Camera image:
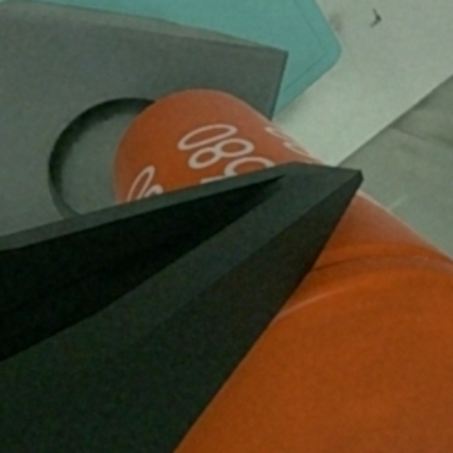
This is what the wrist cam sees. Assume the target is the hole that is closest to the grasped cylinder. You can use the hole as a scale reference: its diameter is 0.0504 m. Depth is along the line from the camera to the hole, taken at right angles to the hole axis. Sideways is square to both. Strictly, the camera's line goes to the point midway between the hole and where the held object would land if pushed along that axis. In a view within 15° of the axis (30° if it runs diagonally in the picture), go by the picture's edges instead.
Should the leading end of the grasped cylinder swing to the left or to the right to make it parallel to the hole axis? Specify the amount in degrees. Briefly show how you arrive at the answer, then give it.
Leading end at (194,169)
50 mm back along its center line: (260,278)
If it were straight, that would be at (276,274)
The difference has a component of 16.8 px to the left
At about 5.54 px/mm, that's 16.8 / 5.54 = 3.0 mm
Its back end leans asin(3.0 / 50) = 3° that way, so its leading end points to the right
=> left, 3°
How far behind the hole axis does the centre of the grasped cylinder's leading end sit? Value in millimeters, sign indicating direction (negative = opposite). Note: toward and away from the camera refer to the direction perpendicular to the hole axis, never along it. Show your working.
Leading end at (194,169), hole at (129,175)
Gap along the axis ≈ 18.2 mm
Pushed straight in, it lands at (177,147)
Its miss has a component of 0.2 px toward the viewer
Scale that way ≈ 2.82 px/mm
Offset = 0.2 / 2.82 = 0.1 mm
=> -0.1
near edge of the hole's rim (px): (87,109)
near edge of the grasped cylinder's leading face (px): (157,100)
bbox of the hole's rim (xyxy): [48, 98, 204, 244]
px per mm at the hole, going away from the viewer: 2.8
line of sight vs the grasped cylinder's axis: 27°
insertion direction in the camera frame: [-0.22, -0.38, 0.90]
